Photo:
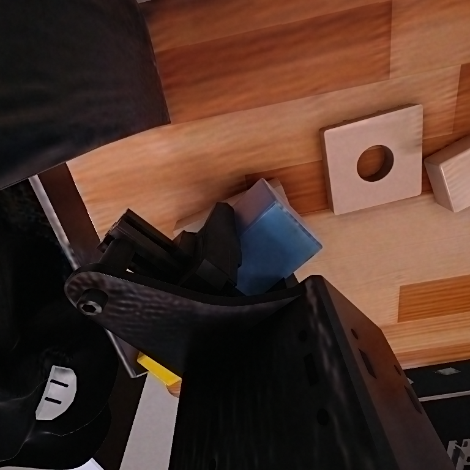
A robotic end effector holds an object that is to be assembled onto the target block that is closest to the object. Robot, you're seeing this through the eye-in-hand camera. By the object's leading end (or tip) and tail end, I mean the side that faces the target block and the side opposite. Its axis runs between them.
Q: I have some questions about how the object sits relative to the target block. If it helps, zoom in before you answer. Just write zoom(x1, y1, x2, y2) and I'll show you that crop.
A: zoom(120, 90, 370, 340)
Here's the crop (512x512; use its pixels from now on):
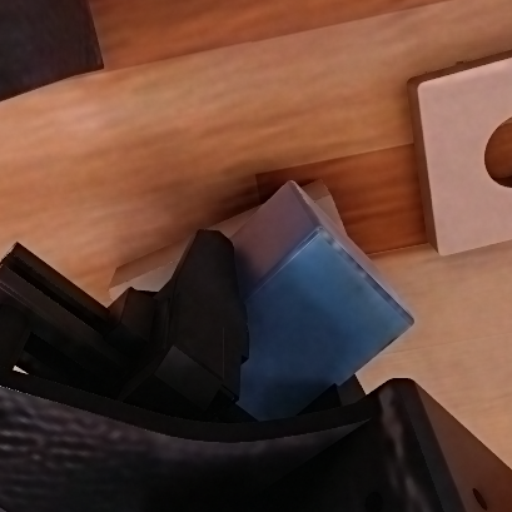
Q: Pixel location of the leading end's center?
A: [237, 310]
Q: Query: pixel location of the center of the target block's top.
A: [239, 292]
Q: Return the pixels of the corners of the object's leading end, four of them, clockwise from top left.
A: [106, 356], [290, 176], [374, 261], [194, 419]
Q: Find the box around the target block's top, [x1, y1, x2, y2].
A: [105, 192, 371, 378]
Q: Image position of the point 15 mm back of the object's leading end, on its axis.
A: [244, 343]
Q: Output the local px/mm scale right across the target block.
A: 4.0
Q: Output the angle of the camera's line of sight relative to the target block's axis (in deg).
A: 25.5
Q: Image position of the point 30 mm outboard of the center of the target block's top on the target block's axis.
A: [242, 355]
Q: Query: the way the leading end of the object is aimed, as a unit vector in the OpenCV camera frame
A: [-0.10, -0.45, 0.89]
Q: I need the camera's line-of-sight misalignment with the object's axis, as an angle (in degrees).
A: 29.0
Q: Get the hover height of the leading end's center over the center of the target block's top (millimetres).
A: 10.4
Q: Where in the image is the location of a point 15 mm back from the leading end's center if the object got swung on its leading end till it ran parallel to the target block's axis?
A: [239, 342]
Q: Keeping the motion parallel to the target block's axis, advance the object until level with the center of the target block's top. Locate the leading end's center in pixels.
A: [237, 291]
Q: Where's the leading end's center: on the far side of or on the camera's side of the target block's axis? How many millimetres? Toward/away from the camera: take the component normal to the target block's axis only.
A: 0.4 mm to the camera's side
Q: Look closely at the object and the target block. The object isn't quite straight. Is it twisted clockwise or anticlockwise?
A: anticlockwise
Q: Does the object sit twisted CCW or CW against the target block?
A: It sits twisted 21.3° CCW.
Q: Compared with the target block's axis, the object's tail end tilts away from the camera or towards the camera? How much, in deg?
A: 1.5° away
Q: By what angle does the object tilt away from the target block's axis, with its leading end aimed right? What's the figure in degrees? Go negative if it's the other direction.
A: -4.5
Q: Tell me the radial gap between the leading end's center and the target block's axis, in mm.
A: 0.7
